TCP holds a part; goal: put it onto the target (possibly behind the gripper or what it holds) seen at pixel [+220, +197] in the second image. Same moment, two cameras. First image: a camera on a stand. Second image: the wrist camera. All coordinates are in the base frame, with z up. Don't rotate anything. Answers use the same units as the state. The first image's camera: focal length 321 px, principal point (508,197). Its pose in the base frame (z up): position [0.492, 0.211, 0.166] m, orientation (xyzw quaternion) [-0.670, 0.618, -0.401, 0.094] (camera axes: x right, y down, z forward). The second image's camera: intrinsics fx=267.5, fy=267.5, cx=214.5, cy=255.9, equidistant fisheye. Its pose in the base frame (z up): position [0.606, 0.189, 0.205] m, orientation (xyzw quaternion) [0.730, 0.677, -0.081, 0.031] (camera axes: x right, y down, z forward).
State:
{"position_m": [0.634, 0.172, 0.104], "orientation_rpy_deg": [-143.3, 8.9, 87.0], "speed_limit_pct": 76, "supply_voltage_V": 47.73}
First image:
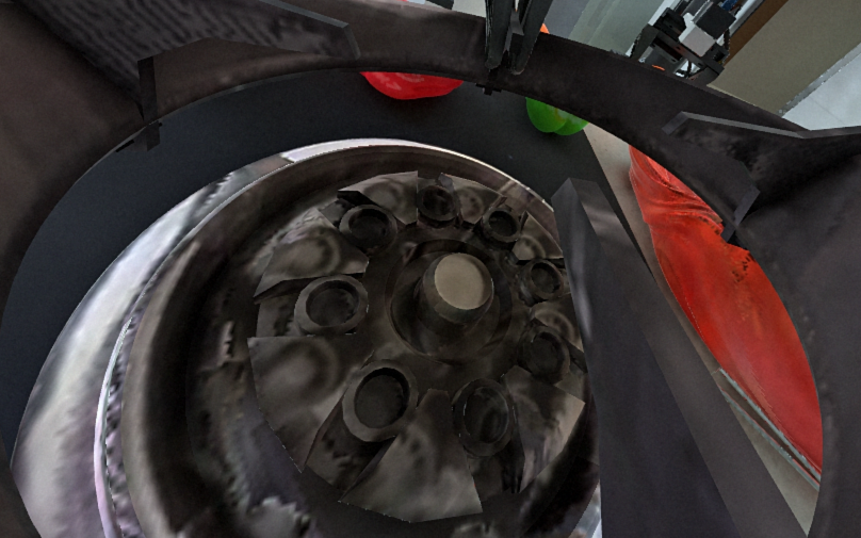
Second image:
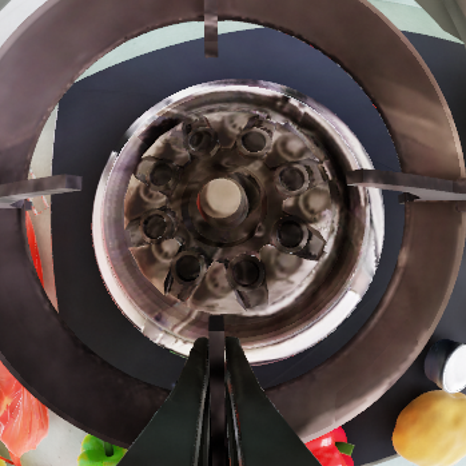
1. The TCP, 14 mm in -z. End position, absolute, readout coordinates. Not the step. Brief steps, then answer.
Now at [0.634, 0.172, 0.104]
Move by [0.000, 0.000, -0.014]
x: 0.634 + 0.000 = 0.634
y: 0.172 + 0.000 = 0.172
z: 0.104 - 0.014 = 0.090
Final answer: [0.634, 0.172, 0.090]
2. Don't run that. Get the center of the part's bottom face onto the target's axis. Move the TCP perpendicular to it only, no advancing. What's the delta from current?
[-0.009, -0.002, 0.000]
